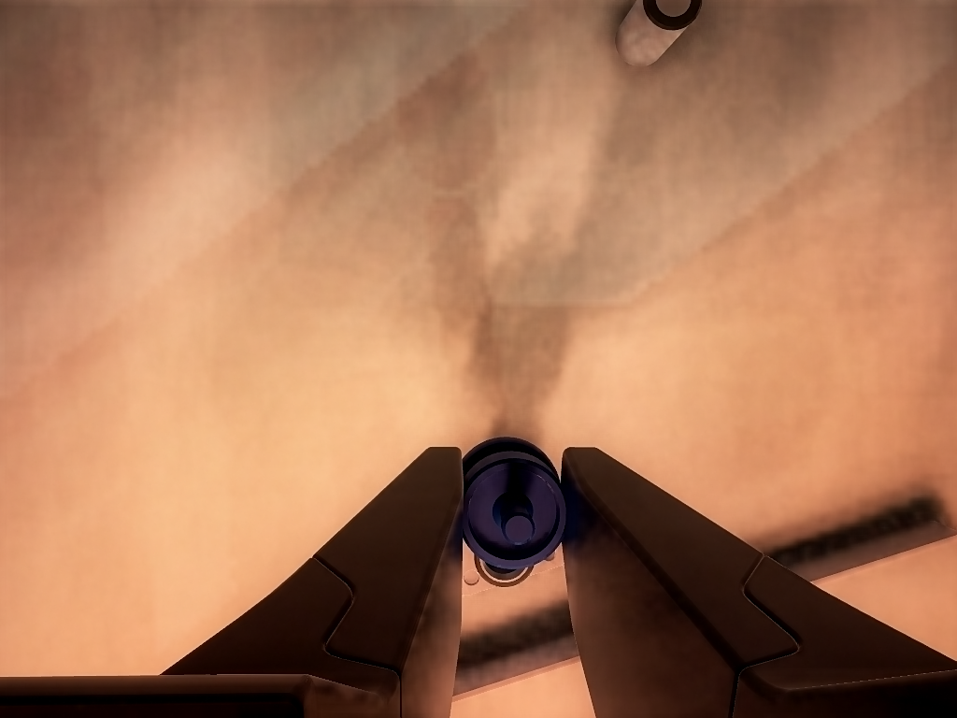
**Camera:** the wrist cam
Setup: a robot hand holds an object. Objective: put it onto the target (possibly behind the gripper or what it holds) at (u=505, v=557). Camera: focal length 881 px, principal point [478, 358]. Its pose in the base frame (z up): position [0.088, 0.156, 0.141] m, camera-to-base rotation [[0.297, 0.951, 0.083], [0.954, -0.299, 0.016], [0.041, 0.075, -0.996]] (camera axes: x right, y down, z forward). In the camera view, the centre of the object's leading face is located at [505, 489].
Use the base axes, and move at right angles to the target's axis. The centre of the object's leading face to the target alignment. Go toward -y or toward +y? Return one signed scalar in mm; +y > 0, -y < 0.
-2.8
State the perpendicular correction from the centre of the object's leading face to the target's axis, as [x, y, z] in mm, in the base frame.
[9.1, -2.8, 0.0]
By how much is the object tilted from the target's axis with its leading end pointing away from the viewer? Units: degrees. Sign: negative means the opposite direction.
1
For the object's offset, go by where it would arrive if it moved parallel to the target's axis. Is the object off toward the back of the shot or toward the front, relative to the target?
Toward the front
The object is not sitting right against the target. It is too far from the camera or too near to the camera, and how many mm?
Too near to the camera, by 9.2 mm.
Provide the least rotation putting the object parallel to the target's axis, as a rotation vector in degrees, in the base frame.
[0, 1, 0]
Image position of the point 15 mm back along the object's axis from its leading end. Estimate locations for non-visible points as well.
[513, 515]
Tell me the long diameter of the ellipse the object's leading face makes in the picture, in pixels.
107
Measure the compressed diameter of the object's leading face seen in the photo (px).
105
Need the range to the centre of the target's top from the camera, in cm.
12.3 cm
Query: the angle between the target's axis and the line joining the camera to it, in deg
17
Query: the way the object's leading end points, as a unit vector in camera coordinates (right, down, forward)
[-0.04, -0.05, 1.00]
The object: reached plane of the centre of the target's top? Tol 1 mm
Yes
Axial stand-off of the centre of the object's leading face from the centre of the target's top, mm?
0.7 mm
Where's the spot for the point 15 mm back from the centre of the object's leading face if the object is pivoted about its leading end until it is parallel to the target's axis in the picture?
[514, 518]
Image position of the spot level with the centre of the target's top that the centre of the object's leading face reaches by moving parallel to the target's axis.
[504, 488]
